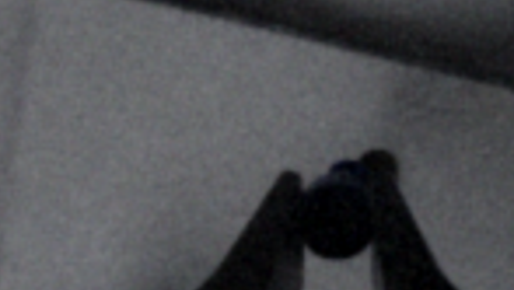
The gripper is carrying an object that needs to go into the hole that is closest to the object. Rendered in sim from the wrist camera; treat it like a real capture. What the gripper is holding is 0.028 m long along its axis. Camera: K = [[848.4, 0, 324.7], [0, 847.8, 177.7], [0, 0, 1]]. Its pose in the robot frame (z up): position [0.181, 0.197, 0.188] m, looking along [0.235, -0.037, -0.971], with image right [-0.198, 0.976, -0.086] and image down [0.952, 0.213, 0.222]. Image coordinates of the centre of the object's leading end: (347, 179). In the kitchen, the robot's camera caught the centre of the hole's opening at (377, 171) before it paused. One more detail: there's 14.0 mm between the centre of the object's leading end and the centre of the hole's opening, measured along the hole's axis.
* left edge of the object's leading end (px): (325, 179)

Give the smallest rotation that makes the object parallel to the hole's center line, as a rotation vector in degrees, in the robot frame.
[0, -1, 0]

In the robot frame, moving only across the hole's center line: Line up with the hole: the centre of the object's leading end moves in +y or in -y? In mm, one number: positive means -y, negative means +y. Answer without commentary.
-5.4
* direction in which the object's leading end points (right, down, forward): [0.09, -0.23, 0.97]

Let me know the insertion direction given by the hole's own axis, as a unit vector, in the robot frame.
[0.00, 0.00, -1.00]

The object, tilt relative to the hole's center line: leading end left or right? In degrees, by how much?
right, 0.4 deg
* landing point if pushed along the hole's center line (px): (351, 164)
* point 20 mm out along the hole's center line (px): (374, 195)
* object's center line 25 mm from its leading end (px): (337, 216)

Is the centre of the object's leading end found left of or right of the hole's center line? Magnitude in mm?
left, 5.2 mm

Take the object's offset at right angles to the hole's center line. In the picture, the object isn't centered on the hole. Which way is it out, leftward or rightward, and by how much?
Leftward, 5.2 mm

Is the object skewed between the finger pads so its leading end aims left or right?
right
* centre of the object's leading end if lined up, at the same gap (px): (375, 187)
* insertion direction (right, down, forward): [0.09, -0.22, 0.97]
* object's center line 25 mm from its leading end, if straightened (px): (338, 215)

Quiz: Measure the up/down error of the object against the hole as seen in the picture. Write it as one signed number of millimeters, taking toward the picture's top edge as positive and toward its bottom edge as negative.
+1.4 mm

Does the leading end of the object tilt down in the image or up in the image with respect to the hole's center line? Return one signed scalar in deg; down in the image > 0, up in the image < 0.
-0.7
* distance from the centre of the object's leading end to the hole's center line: 5.4 mm
